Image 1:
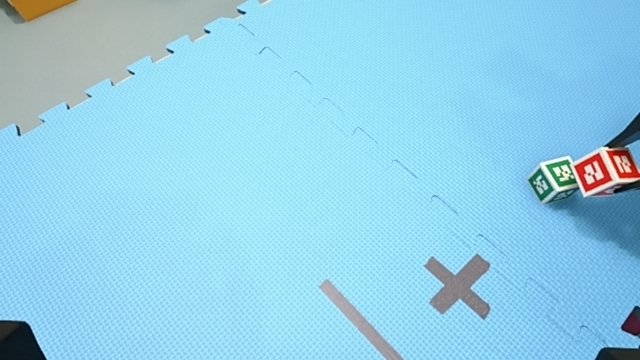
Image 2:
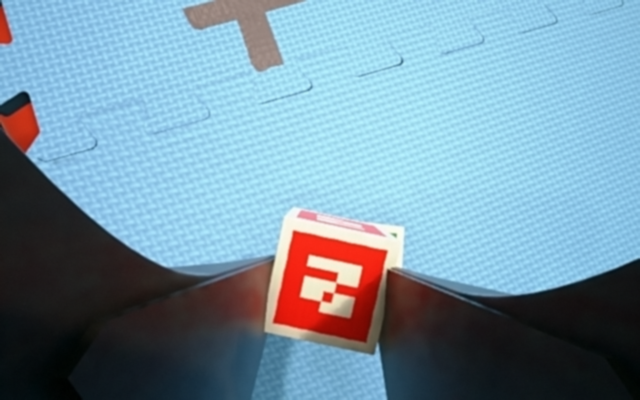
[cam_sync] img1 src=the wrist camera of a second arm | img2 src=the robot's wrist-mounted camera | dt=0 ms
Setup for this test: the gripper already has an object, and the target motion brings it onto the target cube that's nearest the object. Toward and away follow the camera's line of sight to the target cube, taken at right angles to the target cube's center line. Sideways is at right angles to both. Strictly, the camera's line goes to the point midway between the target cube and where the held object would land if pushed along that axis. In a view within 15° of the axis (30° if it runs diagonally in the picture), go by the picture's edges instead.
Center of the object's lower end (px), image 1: x=589, y=180
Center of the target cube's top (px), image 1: x=563, y=173
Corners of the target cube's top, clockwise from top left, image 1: x=539, y=162, x=569, y=155, x=588, y=183, x=557, y=191
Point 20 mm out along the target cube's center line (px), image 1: x=575, y=162
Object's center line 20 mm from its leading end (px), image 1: x=609, y=170
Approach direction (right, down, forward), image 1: [-0.01, 0.49, 0.87]
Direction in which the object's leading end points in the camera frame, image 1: [-0.28, 0.41, 0.87]
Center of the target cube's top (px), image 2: x=366, y=260
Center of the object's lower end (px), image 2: x=327, y=260
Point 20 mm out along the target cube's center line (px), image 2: x=381, y=260
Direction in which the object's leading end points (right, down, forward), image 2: [0.00, -0.06, 1.00]
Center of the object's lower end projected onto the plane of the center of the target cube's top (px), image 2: x=319, y=260
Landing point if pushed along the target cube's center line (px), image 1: x=577, y=190

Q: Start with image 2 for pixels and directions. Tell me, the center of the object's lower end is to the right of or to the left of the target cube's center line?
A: Left

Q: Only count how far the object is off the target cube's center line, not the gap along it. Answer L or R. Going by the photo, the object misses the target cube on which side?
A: L

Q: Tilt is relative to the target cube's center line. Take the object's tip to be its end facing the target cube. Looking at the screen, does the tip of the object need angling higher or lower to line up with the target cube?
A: Lower

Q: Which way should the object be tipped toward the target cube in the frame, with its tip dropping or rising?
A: dropping

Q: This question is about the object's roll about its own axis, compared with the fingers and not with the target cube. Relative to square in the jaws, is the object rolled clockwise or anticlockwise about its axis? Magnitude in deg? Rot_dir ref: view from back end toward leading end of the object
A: 8.1° clockwise

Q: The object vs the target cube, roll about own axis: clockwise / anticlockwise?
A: Clockwise
